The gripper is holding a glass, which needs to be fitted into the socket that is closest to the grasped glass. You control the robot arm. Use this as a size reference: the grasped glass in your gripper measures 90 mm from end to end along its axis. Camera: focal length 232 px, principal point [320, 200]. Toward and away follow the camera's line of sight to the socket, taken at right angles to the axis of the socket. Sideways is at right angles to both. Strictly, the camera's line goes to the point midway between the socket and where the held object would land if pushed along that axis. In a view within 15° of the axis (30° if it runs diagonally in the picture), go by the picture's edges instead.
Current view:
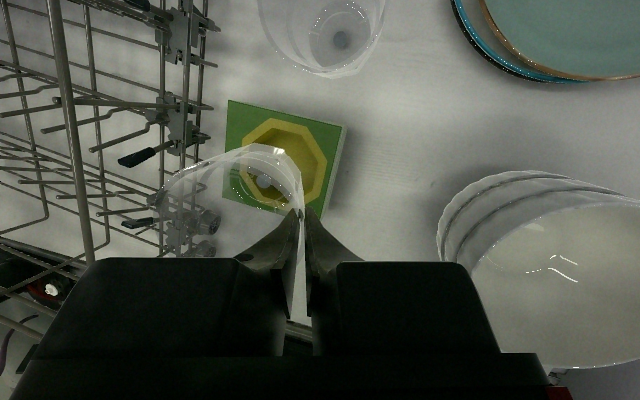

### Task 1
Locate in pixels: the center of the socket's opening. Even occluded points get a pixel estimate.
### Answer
[281, 167]
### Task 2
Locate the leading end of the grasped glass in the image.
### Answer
[265, 179]
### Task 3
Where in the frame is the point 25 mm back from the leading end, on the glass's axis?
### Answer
[258, 189]
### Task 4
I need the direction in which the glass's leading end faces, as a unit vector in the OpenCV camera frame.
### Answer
[-0.01, -0.43, 0.90]
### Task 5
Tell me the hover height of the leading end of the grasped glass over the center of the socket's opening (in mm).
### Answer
18 mm
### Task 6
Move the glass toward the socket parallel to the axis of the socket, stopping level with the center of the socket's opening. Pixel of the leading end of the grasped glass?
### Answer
[273, 174]
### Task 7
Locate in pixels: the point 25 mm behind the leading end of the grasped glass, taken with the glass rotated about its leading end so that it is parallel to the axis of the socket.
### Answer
[251, 186]
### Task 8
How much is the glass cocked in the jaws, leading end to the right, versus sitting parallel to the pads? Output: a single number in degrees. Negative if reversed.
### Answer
+2
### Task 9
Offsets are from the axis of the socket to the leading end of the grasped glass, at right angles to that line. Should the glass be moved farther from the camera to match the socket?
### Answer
No
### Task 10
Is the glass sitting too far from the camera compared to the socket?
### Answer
Yes
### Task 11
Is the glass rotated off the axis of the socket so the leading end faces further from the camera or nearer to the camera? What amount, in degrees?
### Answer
further, 9 degrees
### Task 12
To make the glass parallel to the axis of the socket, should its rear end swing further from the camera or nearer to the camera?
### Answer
further
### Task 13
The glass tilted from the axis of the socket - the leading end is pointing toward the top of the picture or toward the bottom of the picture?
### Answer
up
